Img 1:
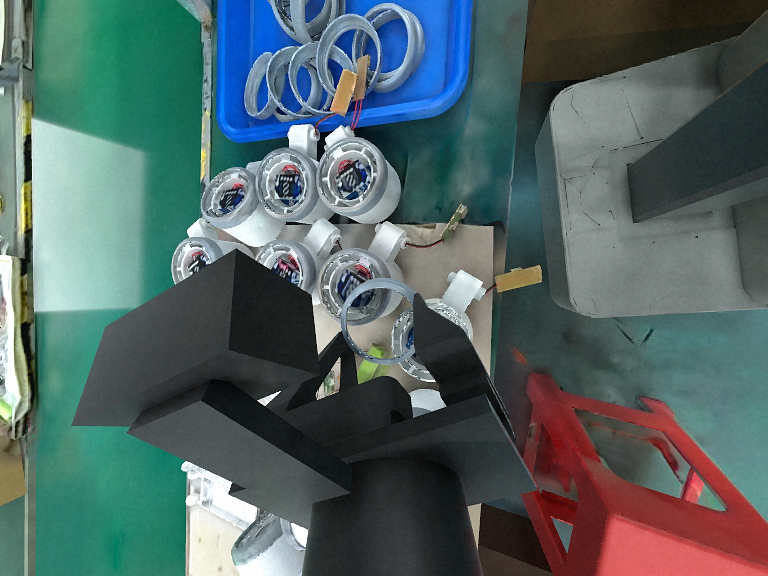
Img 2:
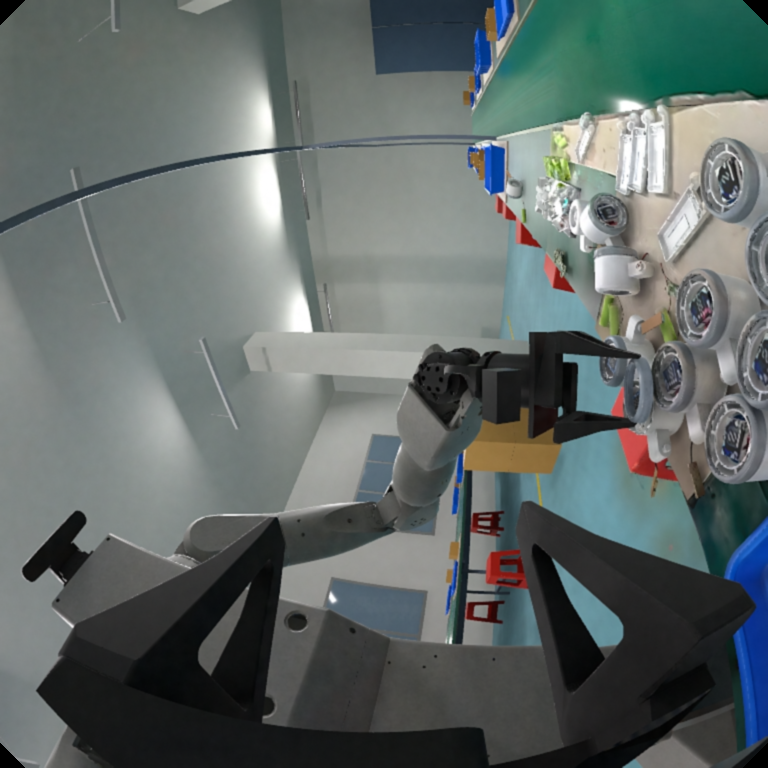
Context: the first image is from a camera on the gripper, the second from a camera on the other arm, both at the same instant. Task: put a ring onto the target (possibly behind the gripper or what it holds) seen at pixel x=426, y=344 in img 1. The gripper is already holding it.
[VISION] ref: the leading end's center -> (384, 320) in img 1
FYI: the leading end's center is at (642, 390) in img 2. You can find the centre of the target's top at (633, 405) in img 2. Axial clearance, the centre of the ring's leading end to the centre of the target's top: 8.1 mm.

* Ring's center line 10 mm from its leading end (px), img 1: (381, 324)
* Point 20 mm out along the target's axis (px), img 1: (420, 351)
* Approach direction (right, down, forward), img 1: [0.33, -0.03, 0.94]
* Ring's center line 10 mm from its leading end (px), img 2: (632, 390)
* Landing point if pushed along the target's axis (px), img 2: (649, 390)
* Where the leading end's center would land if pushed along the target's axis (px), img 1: (387, 318)

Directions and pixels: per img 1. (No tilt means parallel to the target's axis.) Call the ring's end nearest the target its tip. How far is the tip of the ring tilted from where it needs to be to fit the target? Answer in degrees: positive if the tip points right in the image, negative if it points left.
-9°

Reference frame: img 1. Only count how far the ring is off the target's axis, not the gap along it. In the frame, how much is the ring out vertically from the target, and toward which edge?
17 mm, toward the top edge

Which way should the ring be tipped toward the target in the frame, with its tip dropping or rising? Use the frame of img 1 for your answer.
dropping
